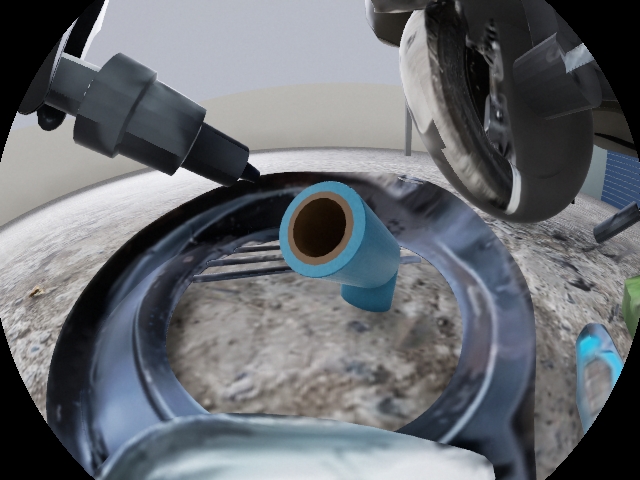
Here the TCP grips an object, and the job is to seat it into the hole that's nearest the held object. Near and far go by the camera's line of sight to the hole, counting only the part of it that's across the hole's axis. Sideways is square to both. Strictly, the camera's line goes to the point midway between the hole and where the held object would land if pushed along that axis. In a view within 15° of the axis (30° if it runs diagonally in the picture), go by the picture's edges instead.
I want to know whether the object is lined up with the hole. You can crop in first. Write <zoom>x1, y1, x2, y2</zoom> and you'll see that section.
<zoom>70, 0, 460, 390</zoom>
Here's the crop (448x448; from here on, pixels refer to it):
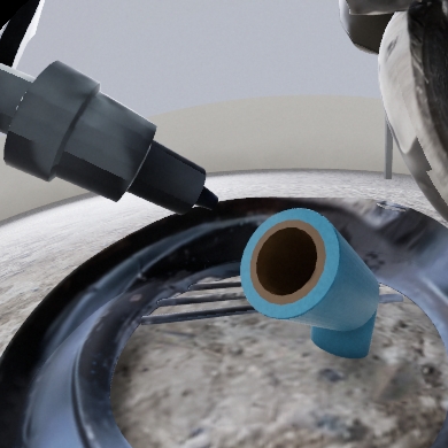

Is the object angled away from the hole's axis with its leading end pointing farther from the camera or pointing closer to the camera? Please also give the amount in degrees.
Closer, 3°

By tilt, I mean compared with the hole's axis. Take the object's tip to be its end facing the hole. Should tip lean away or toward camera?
away

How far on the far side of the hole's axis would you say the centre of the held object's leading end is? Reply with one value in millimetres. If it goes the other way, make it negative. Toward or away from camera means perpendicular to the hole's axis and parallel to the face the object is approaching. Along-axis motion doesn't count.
8.1

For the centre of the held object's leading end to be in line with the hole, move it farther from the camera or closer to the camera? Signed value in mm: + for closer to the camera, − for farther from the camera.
8.1

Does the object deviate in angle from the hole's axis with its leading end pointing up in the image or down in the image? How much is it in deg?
Up, 3°

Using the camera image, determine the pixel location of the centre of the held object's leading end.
(213, 202)

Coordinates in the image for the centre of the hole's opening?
(284, 260)

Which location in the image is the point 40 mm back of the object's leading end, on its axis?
(70, 128)

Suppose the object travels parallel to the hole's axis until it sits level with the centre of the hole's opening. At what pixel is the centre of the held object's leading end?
(273, 240)
